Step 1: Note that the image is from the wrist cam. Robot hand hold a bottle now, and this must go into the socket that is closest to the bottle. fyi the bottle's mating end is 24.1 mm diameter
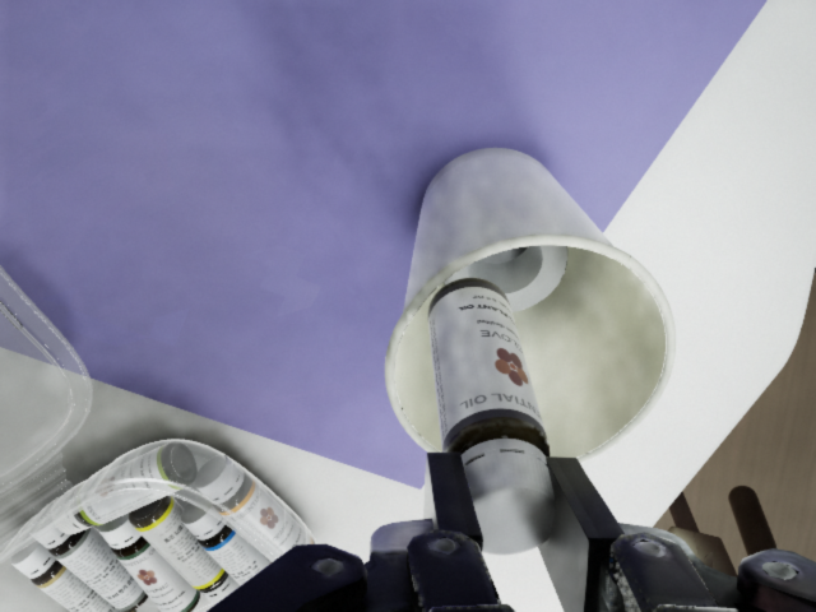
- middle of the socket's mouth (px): [504, 261]
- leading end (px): [468, 309]
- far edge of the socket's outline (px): [509, 293]
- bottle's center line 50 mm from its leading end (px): [491, 430]
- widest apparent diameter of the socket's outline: 78 px
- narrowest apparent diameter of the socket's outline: 66 px
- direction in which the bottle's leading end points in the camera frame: [-0.04, -0.56, 0.83]
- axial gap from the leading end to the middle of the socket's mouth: 56 mm
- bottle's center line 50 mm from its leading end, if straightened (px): [483, 427]
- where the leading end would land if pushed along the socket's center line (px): [456, 221]
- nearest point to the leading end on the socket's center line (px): [524, 354]

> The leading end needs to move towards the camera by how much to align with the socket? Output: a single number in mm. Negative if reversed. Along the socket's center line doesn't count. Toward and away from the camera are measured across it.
-19

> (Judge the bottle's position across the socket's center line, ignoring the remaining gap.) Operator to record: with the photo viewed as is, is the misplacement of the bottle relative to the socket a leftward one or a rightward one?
Leftward

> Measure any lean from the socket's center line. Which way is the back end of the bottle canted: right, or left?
It's canted right.

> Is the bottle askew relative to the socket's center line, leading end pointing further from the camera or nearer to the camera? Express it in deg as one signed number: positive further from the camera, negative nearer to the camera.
-2
